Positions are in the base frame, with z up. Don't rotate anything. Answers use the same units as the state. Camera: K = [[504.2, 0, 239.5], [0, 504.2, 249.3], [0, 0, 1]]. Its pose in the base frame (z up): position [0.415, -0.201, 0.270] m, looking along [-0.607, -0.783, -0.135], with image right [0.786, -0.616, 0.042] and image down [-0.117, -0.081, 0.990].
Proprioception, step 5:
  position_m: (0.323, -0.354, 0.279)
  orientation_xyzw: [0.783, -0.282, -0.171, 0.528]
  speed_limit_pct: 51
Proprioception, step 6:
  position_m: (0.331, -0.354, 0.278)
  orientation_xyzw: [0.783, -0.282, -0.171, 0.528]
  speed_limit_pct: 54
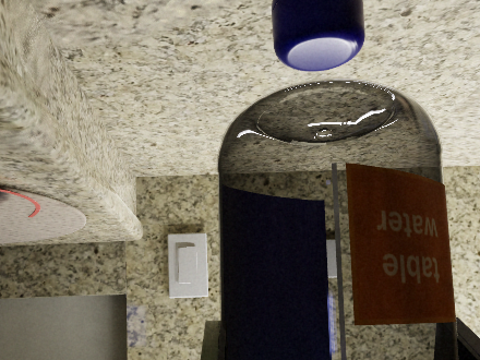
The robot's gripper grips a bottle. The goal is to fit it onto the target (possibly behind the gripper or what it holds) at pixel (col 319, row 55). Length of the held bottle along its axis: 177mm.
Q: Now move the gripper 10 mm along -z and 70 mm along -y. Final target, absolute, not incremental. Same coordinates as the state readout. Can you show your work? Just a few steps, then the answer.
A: Now at (0.331, -0.354, 0.278)
Move by (0.000, -0.070, -0.010)
x: 0.331 + 0.000 = 0.331
y: -0.354 - 0.070 = -0.424
z: 0.278 - 0.010 = 0.268
Final answer: (0.331, -0.424, 0.268)

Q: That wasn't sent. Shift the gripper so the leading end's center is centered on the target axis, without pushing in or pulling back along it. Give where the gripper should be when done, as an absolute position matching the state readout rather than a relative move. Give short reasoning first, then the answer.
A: Now at (0.331, -0.354, 0.278)
Move by (-0.002, -0.004, 0.000)
x: 0.331 - 0.002 = 0.329
y: -0.354 - 0.004 = -0.358
z: 0.278 + 0.000 = 0.278
Final answer: (0.329, -0.358, 0.278)

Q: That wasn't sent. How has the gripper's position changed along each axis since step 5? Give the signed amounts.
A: (0.008, 0.000, -0.001)
